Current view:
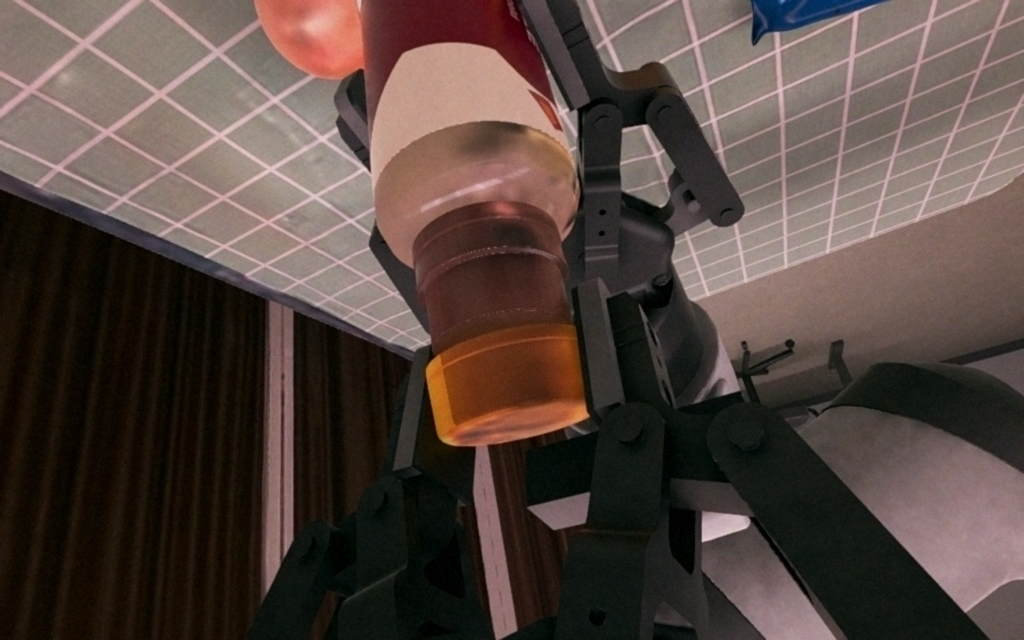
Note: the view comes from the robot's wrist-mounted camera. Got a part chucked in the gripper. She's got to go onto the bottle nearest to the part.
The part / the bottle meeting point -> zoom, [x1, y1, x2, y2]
[340, 230, 640, 530]
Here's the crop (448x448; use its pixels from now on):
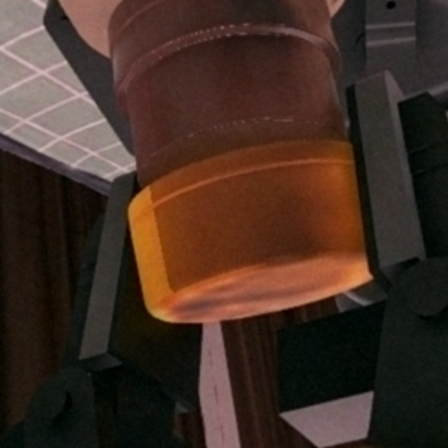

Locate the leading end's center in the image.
(252, 190)

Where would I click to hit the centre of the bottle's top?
(245, 169)

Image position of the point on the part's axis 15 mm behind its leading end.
(272, 282)

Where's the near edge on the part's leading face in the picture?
(244, 147)

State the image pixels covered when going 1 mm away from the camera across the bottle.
2.4

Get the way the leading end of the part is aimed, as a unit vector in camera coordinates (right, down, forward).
[-0.21, -0.91, 0.36]

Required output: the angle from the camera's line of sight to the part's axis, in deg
73 deg

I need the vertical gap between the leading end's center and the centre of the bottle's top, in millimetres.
4 mm

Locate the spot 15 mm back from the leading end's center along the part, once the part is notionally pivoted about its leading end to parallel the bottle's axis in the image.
(269, 281)

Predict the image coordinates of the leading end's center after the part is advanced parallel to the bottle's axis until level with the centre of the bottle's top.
(248, 168)

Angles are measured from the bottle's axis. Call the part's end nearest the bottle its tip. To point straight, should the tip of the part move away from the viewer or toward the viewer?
away

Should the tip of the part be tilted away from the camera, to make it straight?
Yes

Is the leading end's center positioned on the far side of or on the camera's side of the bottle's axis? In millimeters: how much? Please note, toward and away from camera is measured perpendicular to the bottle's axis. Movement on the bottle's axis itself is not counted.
0 mm

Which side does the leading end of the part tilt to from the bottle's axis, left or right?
left

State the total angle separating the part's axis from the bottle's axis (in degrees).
4 deg
